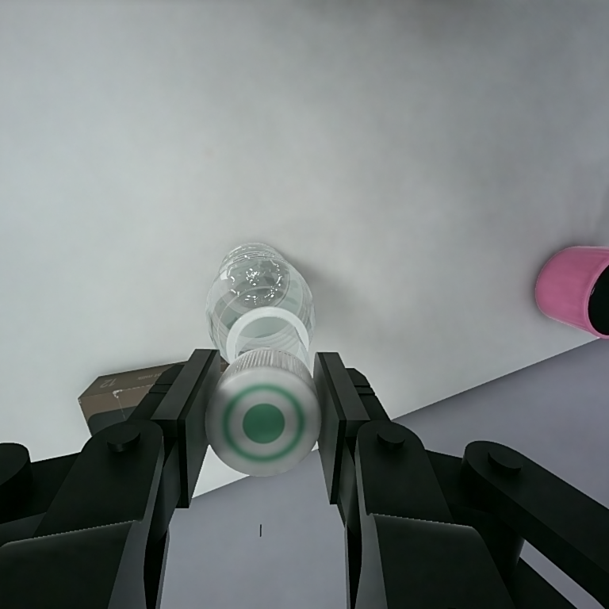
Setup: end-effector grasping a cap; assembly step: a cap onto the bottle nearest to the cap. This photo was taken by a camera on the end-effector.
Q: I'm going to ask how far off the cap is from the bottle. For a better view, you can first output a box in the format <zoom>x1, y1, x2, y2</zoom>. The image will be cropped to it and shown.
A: <zoom>190, 300, 360, 470</zoom>
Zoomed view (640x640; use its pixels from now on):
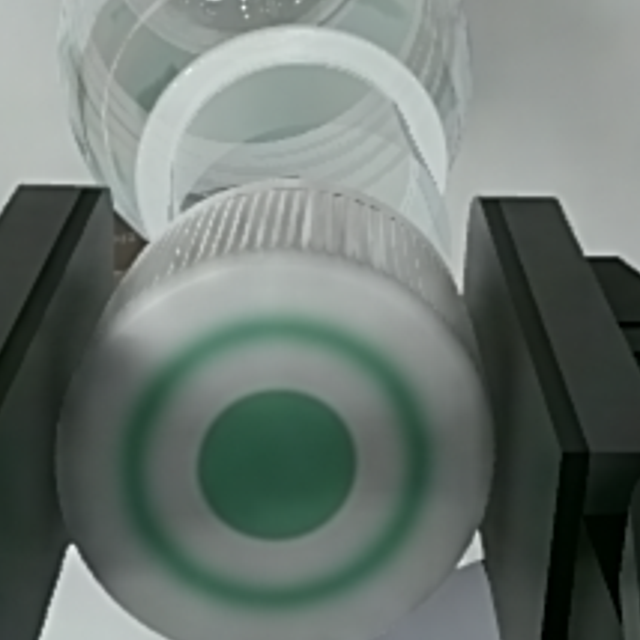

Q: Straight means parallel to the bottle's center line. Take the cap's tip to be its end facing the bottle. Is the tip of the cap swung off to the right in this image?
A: Yes.

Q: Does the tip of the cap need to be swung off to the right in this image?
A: No.

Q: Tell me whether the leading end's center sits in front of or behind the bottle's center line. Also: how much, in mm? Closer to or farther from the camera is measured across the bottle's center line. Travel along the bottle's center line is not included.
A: 4.6 mm behind

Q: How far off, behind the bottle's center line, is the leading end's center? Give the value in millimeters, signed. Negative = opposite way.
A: +4.6

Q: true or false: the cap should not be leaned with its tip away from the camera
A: true

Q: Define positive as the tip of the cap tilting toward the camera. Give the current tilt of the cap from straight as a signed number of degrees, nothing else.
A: -10
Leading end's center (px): (290, 351)
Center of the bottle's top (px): (313, 256)
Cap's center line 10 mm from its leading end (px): (284, 403)
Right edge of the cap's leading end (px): (466, 317)
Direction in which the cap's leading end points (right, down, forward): [-0.08, -0.11, 0.99]
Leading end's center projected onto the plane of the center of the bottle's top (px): (283, 310)
